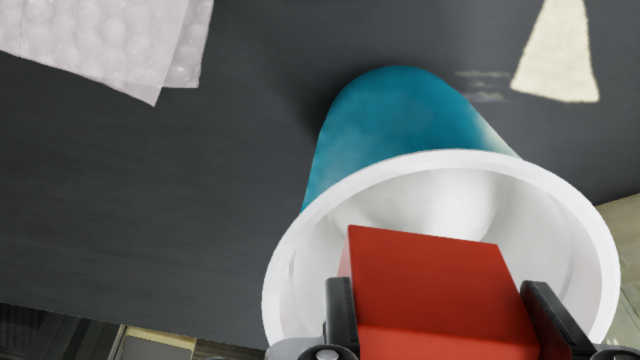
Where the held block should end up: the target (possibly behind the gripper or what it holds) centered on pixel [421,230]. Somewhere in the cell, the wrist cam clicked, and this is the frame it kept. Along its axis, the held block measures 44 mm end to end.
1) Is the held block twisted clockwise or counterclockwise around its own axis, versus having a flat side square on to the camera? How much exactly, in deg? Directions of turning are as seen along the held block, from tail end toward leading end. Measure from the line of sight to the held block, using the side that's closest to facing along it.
Clockwise, 21.6°
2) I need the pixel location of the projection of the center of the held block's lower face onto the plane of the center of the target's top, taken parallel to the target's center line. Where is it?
(395, 235)
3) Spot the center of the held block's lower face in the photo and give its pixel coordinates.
(406, 294)
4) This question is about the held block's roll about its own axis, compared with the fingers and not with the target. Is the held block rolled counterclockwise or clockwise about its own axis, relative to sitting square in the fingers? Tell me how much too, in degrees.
Clockwise, 7.5°
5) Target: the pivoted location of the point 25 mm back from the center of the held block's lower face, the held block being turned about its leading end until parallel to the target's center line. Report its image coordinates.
(418, 354)
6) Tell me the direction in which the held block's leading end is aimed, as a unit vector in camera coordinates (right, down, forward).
[-0.01, -0.46, 0.89]
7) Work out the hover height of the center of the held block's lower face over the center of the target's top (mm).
31.6 mm
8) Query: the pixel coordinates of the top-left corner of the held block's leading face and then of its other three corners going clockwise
(347, 222), (498, 242), (459, 358), (322, 341)
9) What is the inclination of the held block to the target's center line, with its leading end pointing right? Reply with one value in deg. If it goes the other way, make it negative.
-0.3
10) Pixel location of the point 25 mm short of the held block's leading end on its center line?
(418, 352)
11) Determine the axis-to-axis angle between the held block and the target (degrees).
1.2°
